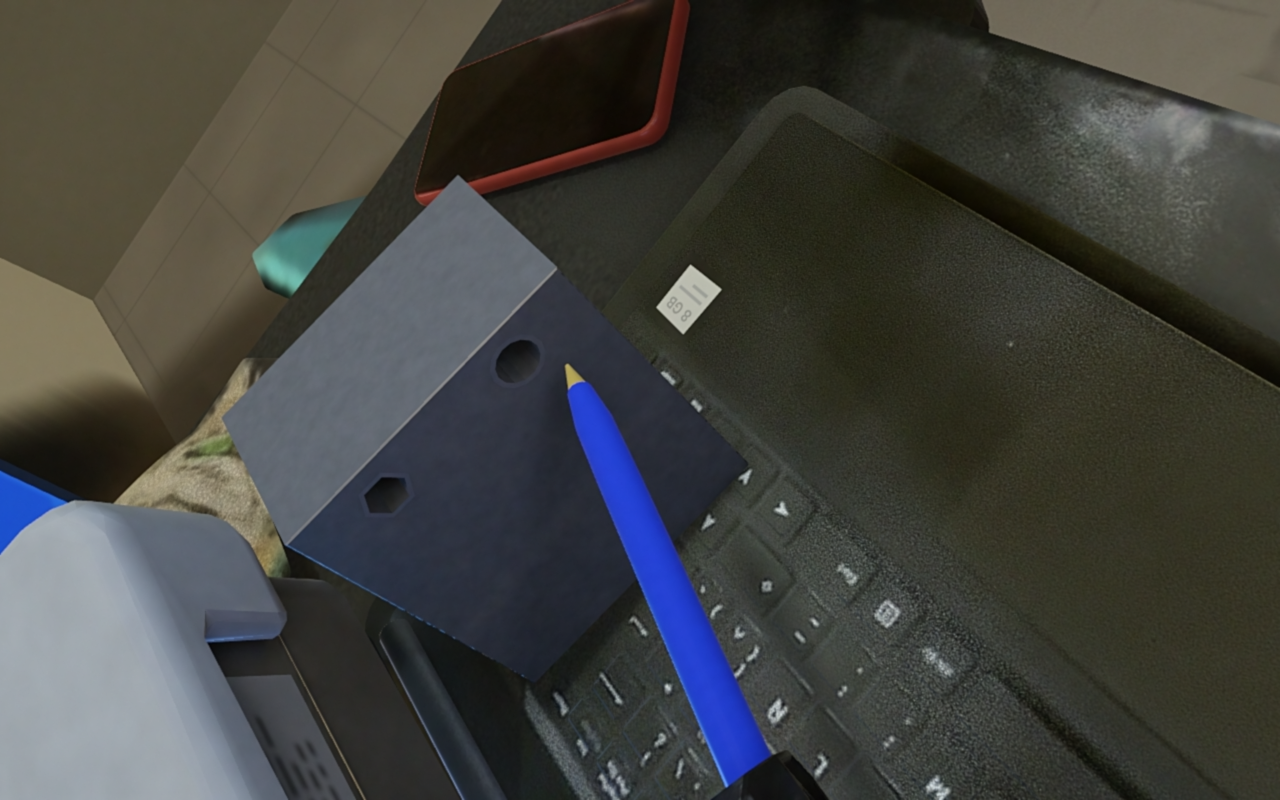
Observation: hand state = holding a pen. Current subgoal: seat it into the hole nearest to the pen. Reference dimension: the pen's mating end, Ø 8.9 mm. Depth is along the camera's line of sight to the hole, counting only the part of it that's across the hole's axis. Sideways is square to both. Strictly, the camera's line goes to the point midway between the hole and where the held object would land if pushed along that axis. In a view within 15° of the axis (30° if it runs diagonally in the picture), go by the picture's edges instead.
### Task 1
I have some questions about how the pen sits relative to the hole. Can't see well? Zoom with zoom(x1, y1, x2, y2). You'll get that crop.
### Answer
zoom(470, 260, 690, 480)
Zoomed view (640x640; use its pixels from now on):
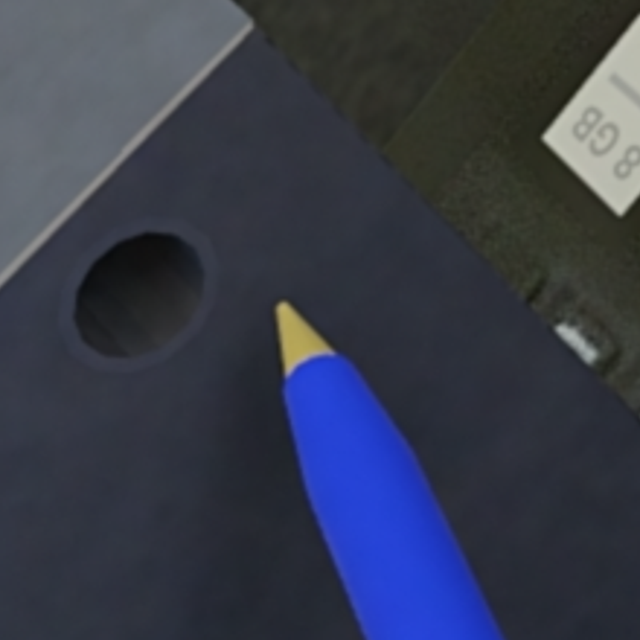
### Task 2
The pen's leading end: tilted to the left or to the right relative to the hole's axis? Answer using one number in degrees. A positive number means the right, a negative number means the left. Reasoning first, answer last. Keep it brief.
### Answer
Leading end at (283, 307)
30 mm back along its center line: (389, 547)
If it were straight, that would be at (472, 504)
The difference has a component of 89.3 px to the left
At about 13.62 px/mm, that's 89.3 / 13.62 = 6.6 mm
Its back end leans asin(6.6 / 30) = 13° that way, so its leading end points to the right
Final answer: +13
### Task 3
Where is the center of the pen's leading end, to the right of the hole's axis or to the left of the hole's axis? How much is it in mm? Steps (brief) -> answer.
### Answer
Leading end at (283, 307), hole at (139, 295)
Gap along the axis ≈ 10.3 mm
Pushed straight in, it lands at (225, 246)
Its miss has a component of 95.6 px to the right
Scale that way ≈ 12.27 px/mm
Offset = 95.6 / 12.27 = 7.8 mm
Final answer: 7.8 mm right
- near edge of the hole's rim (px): (100, 254)
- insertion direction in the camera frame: [-0.51, -0.50, 0.70]
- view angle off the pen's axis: 40°
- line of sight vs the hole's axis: 40°
